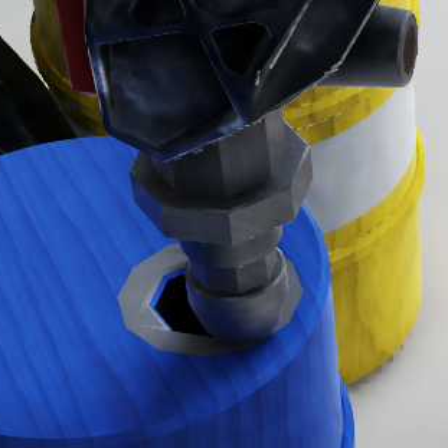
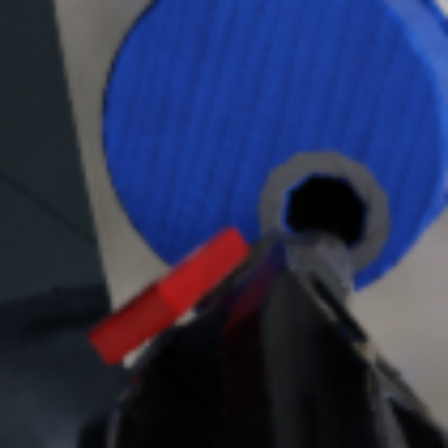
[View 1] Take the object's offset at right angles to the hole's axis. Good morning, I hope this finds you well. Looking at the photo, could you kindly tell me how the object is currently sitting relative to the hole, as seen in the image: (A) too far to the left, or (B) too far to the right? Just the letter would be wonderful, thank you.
B
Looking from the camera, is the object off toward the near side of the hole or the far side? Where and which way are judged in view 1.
Near side
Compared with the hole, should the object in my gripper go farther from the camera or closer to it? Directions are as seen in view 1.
It should go farther from the camera.
